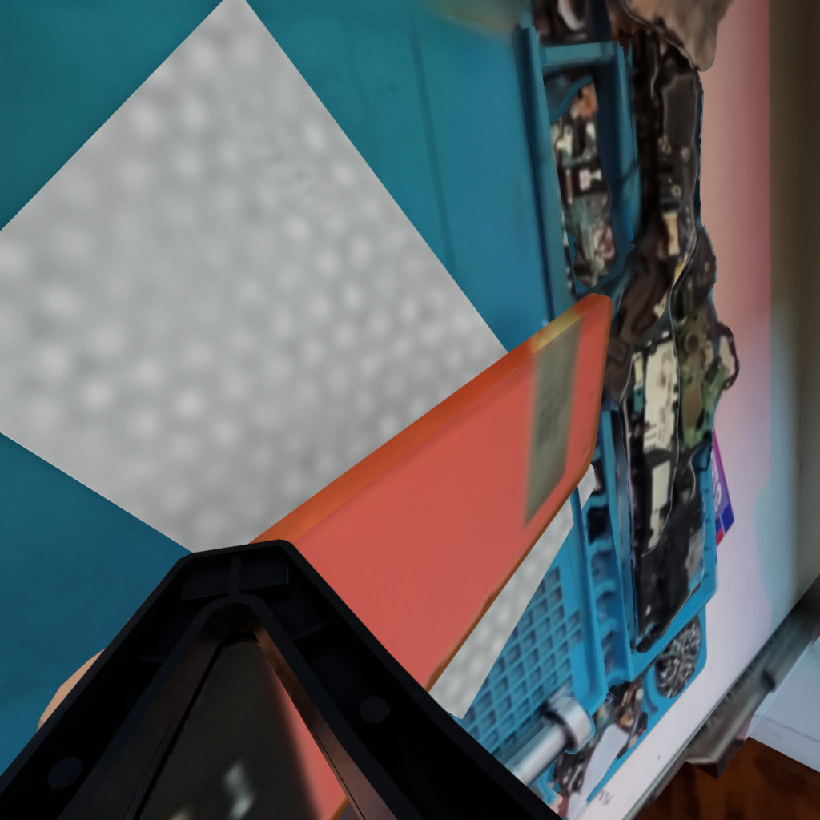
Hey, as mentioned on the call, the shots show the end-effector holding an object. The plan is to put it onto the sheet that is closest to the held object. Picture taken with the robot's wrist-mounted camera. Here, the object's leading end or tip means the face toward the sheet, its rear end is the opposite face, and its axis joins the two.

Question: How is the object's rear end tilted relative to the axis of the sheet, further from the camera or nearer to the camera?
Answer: Further
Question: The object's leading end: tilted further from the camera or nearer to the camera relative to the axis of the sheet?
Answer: Nearer
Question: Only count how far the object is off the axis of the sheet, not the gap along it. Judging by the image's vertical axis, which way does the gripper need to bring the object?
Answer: Up
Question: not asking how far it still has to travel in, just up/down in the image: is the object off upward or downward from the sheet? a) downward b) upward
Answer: a
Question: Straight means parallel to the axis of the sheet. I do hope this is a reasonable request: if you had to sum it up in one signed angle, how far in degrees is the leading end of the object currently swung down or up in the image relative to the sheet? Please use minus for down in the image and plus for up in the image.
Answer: +2°
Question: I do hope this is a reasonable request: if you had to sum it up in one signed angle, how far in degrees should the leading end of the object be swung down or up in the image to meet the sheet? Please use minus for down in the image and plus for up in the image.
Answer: -2°
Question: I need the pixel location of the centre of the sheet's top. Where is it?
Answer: (381, 439)
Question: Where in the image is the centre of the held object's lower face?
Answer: (448, 519)
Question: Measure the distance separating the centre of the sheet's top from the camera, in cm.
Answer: 16.5 cm
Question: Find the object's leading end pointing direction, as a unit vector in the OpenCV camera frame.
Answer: [-0.82, -0.28, 0.49]
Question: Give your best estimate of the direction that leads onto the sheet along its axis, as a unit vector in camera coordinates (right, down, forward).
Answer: [-0.64, -0.15, 0.75]
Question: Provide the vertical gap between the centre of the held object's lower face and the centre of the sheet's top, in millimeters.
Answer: 31.0 mm
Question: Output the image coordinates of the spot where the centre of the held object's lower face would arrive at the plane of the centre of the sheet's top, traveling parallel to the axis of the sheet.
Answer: (362, 485)
